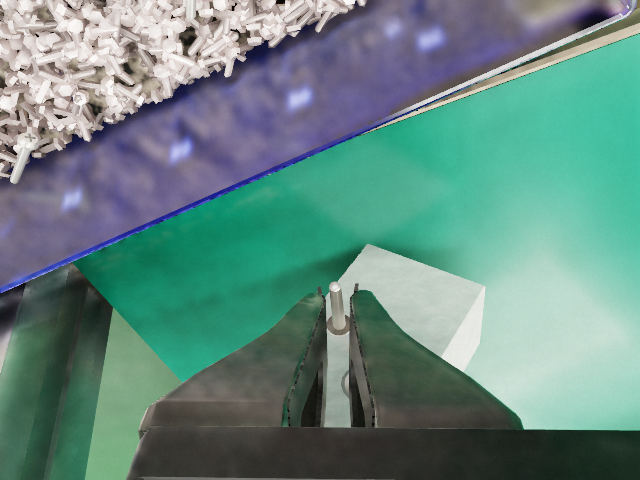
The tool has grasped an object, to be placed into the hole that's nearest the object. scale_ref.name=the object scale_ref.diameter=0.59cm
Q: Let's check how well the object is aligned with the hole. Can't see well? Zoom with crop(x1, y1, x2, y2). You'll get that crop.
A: crop(190, 210, 430, 450)
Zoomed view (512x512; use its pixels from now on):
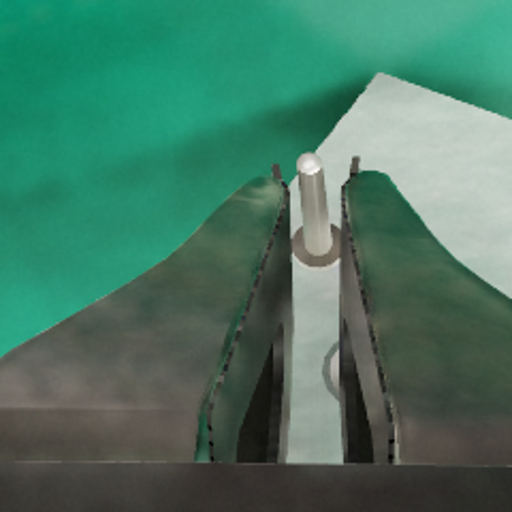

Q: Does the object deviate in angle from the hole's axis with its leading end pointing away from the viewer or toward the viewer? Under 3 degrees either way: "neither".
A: Away

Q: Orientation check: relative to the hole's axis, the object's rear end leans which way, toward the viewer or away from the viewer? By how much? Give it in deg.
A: 10 degrees toward

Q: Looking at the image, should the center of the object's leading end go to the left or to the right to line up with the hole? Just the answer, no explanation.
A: Right

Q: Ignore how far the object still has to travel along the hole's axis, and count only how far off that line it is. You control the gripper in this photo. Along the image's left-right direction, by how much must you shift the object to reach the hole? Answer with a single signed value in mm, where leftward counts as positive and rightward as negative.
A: -4.9 mm

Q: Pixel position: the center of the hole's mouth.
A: (372, 369)

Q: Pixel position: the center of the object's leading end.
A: (319, 253)

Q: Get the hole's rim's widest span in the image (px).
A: 84

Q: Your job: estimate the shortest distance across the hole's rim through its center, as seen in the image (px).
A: 69

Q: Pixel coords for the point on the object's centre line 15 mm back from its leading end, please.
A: (311, 182)

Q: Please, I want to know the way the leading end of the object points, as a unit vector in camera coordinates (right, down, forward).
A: [0.07, 0.59, 0.81]

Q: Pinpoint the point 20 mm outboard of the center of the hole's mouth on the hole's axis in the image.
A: (364, 263)

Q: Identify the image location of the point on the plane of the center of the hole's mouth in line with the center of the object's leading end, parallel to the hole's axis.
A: (331, 372)

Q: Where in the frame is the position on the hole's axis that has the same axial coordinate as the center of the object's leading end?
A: (363, 249)
